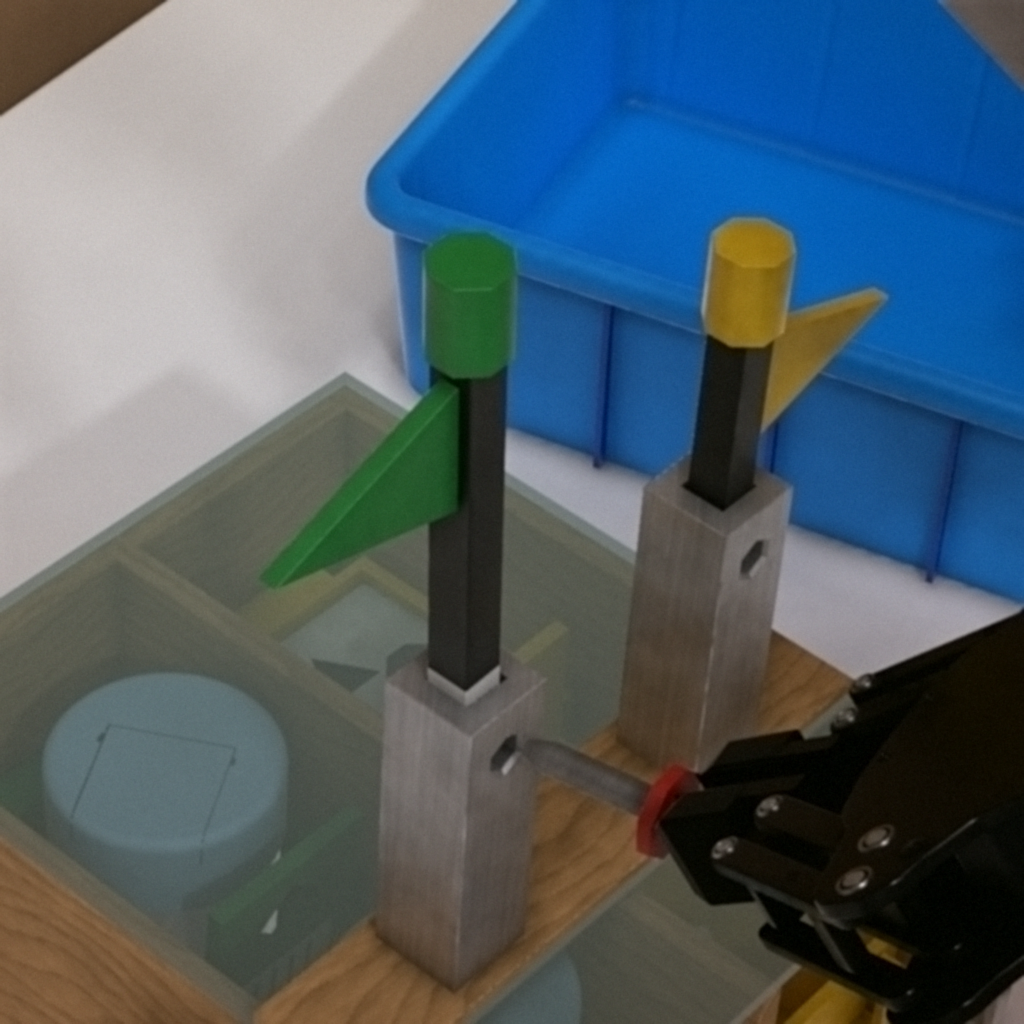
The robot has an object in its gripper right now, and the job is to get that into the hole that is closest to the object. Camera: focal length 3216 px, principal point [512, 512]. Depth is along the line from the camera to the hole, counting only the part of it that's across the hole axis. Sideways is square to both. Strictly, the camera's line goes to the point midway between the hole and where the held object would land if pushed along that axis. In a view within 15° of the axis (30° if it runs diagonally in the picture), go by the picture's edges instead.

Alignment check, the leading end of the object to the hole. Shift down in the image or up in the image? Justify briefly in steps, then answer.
Leading end at [526, 746], hole at [505, 755]
Gap along the axis ≈ 4.7 mm
Pushed straight in, it lands at [505, 733]
Its miss has a component of 18.5 px up in the image
Scale that way ≈ 5.8 px/mm
Offset = 18.5 / 5.8 = 3.2 mm
Answer: Down

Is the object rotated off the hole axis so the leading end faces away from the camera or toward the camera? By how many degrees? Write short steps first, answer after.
Leading end at [526, 746]
20 mm back along its center line: [625, 792]
If it were straight, that would be at [615, 806]
The difference has a component of 0.9 px away from the camera
At about 2.34 px/mm, that's 0.9 / 2.34 = 0.4 mm
Its rear end leans asin(0.4 / 20) = 1° that way, so its leading end points toward the camera
Answer: Toward, 1 degree

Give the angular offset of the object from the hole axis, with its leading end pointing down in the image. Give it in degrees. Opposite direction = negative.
9

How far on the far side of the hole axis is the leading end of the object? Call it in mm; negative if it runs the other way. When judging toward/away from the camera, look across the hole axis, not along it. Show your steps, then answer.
Leading end at [526, 746], hole at [505, 755]
Gap along the axis ≈ 4.7 mm
Pushed straight in, it lands at [505, 733]
Its miss has a component of 12.6 px toward the camera
Scale that way ≈ 2.48 px/mm
Offset = 12.6 / 2.48 = 5.1 mm
Answer: -5.1
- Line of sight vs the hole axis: 65 degrees
